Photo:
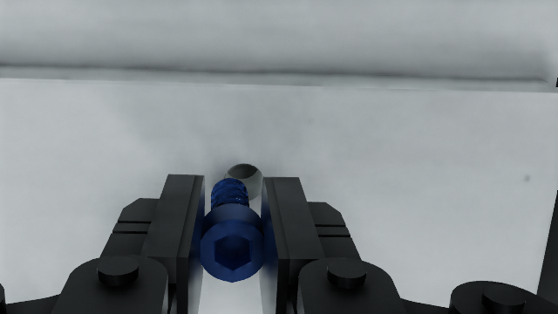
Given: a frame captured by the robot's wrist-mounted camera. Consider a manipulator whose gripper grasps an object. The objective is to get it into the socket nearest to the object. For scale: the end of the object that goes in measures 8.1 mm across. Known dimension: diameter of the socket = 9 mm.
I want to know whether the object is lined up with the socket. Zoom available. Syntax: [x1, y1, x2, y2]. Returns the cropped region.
[160, 110, 300, 250]
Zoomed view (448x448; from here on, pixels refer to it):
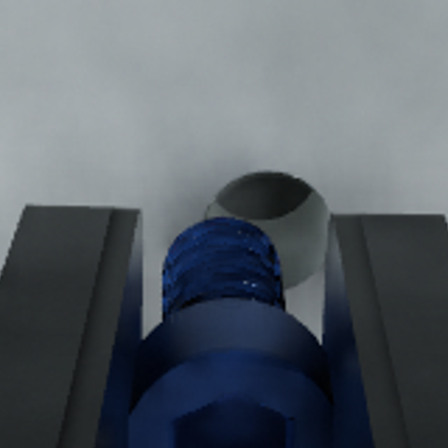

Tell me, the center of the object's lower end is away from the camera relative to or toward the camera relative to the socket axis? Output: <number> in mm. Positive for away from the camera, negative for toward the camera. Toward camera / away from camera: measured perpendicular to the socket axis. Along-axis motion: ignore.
2

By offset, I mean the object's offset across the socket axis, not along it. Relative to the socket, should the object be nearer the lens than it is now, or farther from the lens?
Nearer

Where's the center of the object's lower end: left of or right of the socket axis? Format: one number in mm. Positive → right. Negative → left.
-3

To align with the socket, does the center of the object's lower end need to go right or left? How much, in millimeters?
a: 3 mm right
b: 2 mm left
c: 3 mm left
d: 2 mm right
a

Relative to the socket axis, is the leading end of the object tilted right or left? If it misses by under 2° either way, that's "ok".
ok

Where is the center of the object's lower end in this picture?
[221, 268]

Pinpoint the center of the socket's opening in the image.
[267, 232]

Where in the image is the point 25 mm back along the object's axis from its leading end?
[231, 427]

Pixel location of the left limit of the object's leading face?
[162, 273]

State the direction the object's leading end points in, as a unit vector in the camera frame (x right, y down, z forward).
[-0.10, -0.32, 0.94]

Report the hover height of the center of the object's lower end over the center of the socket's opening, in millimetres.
2 mm

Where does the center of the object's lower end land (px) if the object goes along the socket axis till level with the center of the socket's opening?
[221, 256]

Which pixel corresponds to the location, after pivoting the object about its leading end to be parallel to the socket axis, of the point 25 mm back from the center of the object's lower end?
[228, 430]
